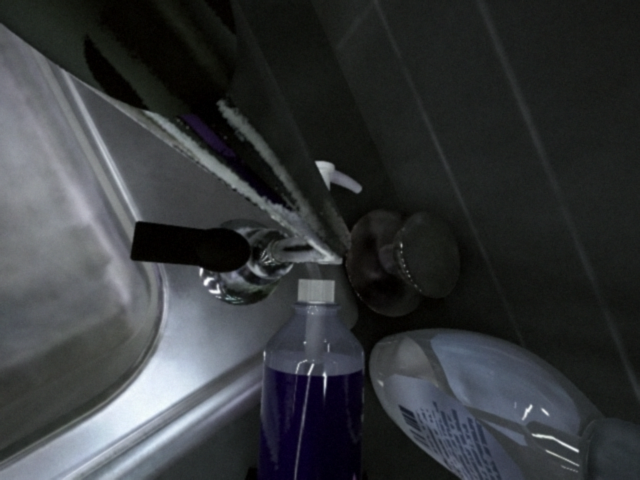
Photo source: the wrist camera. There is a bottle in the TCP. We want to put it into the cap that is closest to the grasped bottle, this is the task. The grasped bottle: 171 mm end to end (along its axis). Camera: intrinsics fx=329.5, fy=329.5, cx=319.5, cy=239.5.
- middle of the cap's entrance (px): (317, 263)
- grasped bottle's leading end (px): (317, 279)
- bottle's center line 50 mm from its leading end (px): (312, 386)
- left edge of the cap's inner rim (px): (297, 262)
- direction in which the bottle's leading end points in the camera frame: [0.04, -0.99, 0.12]
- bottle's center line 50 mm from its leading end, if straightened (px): (312, 385)
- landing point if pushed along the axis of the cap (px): (318, 262)
